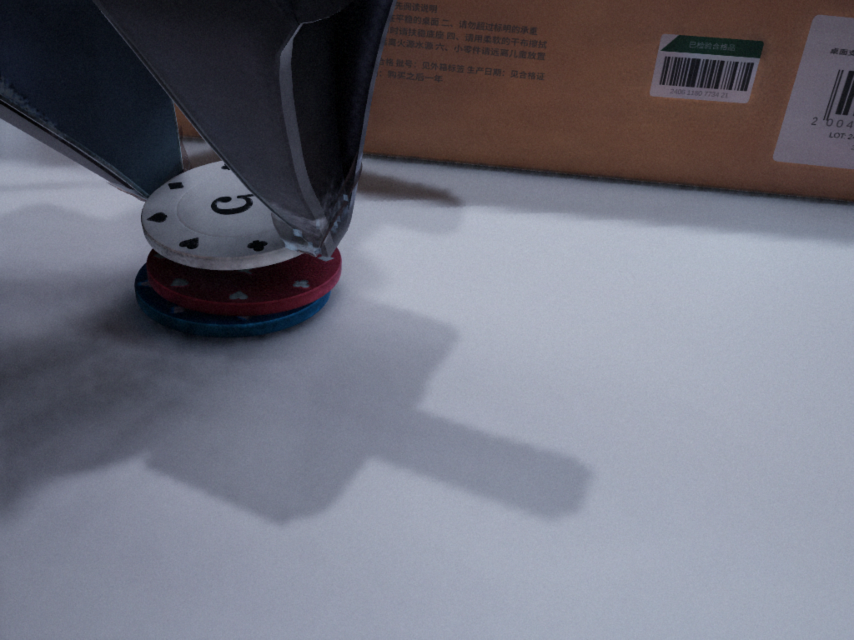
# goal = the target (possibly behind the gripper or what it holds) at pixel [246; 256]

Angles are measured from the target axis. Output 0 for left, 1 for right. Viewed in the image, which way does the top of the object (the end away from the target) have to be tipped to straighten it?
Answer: 1
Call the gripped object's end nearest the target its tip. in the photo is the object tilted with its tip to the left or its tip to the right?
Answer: right
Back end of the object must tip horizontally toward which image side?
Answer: Right
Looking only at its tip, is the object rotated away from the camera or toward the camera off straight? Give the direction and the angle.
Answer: Away from the camera, 7°
